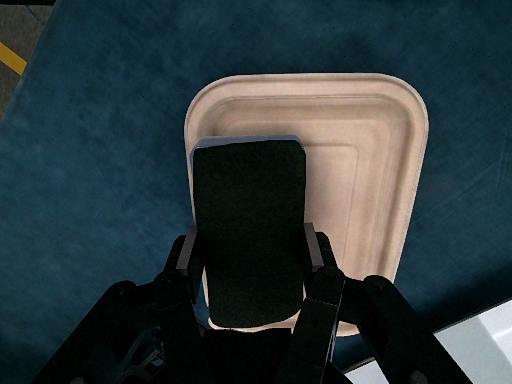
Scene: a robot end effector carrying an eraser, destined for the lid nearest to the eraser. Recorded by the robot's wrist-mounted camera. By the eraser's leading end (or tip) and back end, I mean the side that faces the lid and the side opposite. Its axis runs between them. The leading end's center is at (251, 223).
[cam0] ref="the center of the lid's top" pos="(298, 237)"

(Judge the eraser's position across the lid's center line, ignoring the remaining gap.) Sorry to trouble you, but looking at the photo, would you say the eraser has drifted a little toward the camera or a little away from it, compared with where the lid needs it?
toward

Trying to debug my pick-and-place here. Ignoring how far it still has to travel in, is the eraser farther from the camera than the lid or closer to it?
Closer

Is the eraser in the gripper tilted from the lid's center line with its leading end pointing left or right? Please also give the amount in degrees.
Left, 3 degrees

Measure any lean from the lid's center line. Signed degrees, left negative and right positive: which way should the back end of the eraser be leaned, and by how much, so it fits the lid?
-3°

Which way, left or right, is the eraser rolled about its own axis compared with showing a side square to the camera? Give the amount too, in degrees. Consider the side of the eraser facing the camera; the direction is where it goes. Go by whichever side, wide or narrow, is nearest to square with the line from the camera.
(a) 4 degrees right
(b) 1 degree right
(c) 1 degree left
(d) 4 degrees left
d

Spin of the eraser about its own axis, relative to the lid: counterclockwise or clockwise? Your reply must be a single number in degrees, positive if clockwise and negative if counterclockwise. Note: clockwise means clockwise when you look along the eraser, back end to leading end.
-1

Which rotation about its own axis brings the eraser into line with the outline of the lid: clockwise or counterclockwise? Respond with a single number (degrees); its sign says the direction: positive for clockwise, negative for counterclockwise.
+1

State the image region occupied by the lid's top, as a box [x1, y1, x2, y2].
[248, 144, 361, 308]

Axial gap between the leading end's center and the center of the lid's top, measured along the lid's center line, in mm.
2 mm

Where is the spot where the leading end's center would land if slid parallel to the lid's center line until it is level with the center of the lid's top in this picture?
(252, 222)

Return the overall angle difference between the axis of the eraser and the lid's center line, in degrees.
3 degrees
